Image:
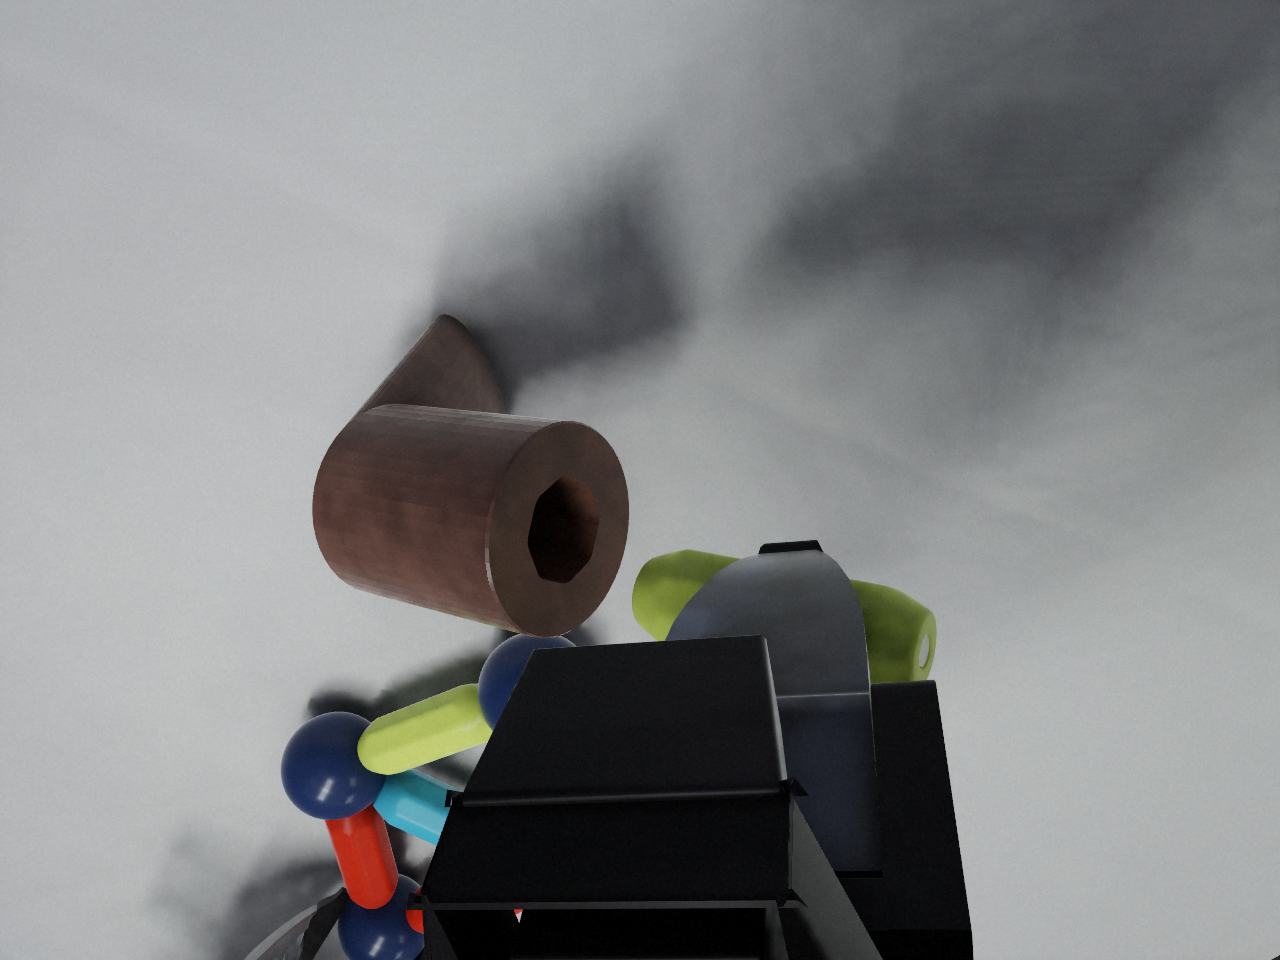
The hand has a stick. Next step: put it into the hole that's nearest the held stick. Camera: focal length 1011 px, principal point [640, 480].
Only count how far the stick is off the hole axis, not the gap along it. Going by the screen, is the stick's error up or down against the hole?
The error is down on the screen.
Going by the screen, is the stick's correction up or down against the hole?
The correction is up on the screen.
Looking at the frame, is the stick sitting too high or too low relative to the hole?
Too low
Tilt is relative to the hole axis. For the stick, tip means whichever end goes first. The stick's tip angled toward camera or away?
toward
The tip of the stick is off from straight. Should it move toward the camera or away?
away
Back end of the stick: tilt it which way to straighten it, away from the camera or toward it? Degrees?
Toward the camera, 3.7°
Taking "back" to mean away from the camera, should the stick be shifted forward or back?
forward
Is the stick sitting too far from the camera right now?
Yes
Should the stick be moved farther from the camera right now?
No
